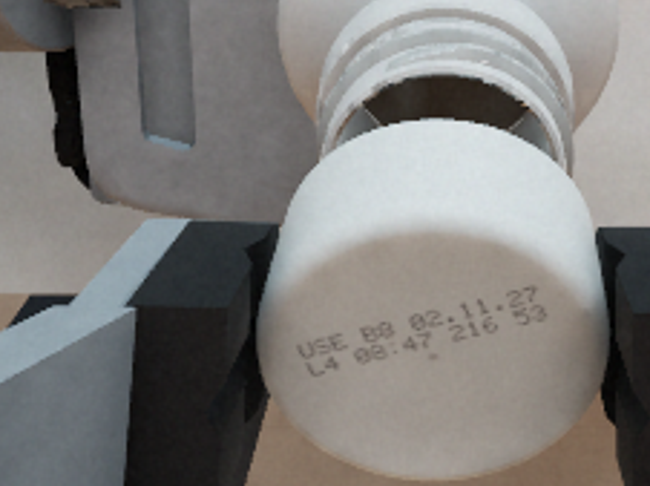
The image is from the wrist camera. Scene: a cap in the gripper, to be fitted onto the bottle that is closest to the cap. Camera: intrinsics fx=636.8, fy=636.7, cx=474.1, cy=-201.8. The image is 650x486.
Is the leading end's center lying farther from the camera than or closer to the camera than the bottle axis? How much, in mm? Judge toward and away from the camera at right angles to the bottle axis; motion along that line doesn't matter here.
4.2 mm farther
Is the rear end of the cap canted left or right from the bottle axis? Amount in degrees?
0°
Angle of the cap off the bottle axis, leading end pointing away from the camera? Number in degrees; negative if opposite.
-5
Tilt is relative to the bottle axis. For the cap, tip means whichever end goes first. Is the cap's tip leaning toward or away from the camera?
It's leaning toward the camera.
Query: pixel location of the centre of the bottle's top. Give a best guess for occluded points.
[442, 179]
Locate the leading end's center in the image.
[438, 247]
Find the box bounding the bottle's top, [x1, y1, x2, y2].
[317, 64, 567, 286]
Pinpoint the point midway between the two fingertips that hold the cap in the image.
[437, 279]
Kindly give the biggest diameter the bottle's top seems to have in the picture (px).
250
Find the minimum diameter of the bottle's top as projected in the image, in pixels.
220
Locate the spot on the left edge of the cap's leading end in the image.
[283, 242]
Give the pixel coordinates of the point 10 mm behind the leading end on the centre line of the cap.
[434, 332]
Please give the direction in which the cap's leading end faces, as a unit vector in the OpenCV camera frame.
[0.00, -0.24, 0.97]
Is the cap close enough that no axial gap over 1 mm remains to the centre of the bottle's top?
No
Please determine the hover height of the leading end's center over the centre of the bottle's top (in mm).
6.4
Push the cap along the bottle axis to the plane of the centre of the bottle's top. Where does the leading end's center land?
[440, 206]
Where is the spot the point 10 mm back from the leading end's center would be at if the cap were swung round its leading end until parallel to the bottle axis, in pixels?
[435, 326]
